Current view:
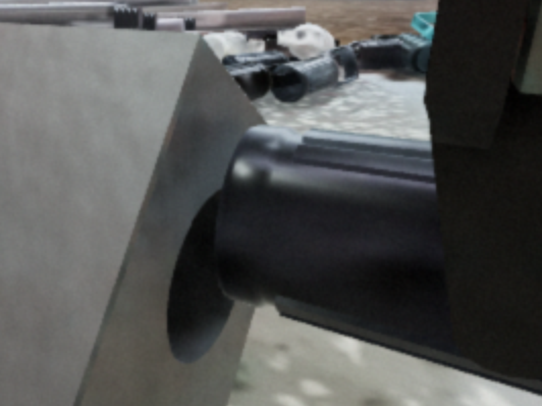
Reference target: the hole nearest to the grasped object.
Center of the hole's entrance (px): (212, 274)
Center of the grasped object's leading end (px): (245, 210)
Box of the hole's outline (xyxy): [166, 187, 248, 363]
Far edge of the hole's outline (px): (242, 279)
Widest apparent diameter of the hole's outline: 182 px
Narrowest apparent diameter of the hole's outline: 68 px
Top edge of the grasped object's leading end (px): (262, 126)
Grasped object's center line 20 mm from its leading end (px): (395, 241)
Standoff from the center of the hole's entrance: 3 mm
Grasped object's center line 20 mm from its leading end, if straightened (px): (392, 249)
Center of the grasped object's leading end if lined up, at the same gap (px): (231, 281)

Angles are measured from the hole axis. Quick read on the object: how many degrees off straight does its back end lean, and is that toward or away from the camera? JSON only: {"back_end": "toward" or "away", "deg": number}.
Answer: {"back_end": "away", "deg": 4}

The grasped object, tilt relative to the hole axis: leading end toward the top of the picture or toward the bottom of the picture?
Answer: Down

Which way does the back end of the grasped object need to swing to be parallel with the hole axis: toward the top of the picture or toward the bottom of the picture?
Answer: Down
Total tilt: 5°
